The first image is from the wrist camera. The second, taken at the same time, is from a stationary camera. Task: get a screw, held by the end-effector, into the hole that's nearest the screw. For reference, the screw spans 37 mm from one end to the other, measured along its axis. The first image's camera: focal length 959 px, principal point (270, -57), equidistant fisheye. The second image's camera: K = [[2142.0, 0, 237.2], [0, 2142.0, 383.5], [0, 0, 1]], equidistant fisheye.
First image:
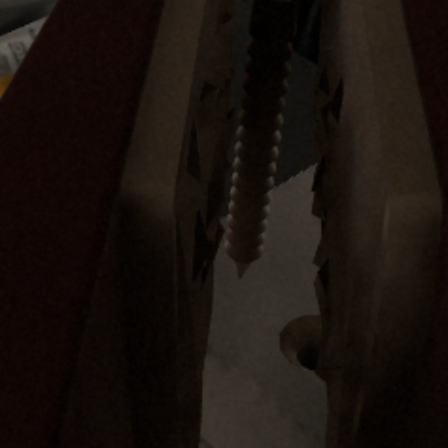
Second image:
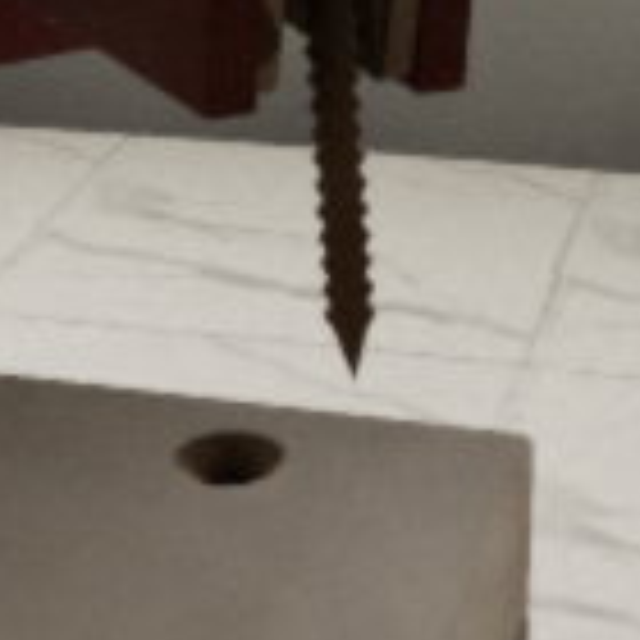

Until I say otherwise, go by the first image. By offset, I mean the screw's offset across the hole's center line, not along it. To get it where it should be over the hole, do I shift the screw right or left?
right
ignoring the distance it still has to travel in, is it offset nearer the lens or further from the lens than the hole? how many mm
further from the lens, 2 mm
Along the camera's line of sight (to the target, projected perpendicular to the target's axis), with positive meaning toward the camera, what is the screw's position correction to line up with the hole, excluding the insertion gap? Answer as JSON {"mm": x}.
{"mm": 2}
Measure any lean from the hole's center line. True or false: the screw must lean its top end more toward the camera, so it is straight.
False
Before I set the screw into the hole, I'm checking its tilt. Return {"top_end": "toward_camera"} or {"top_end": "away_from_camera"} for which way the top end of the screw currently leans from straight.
{"top_end": "toward_camera"}
